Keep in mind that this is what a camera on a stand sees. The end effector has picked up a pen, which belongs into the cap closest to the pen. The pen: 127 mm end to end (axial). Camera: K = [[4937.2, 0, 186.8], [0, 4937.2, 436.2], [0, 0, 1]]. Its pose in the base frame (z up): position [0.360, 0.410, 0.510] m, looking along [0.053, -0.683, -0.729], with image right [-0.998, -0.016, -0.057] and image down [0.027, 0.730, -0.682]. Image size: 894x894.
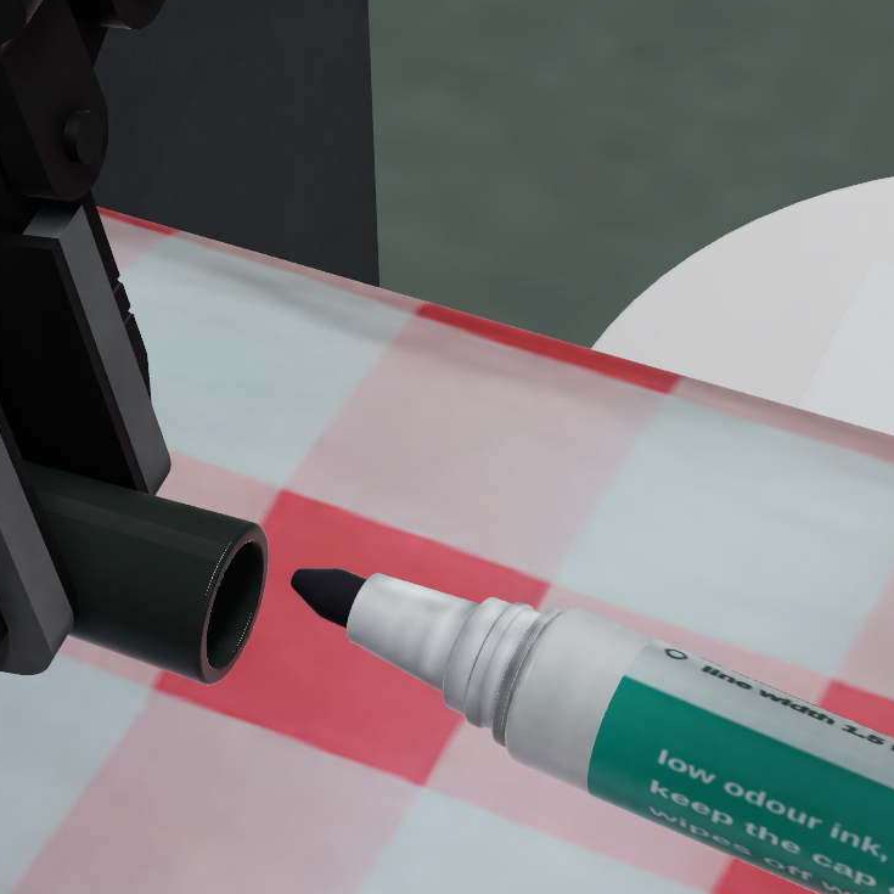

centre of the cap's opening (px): (234, 605)
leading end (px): (294, 577)
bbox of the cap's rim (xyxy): [207, 542, 262, 668]
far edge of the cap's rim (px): (253, 610)
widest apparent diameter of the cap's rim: 131 px
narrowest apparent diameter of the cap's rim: 40 px
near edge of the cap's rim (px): (215, 599)
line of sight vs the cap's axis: 72°
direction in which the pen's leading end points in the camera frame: [-0.87, -0.36, 0.34]
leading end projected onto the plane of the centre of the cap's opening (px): (241, 560)
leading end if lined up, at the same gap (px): (286, 621)
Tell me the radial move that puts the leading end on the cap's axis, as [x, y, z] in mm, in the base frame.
[0.9, 1.9, -4.3]
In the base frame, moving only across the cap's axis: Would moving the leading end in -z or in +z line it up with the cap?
-z
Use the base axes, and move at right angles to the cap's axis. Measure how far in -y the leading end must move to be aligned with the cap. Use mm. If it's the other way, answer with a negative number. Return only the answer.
-1.9
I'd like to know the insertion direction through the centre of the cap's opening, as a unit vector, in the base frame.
[0.91, -0.41, 0.00]
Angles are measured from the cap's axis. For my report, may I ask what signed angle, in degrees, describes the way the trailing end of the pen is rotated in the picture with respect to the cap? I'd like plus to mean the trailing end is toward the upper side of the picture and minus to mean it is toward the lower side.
-5°
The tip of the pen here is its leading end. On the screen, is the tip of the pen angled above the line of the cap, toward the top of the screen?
Yes
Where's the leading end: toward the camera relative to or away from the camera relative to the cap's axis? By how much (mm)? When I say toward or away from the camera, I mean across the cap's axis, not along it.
toward, 2.1 mm
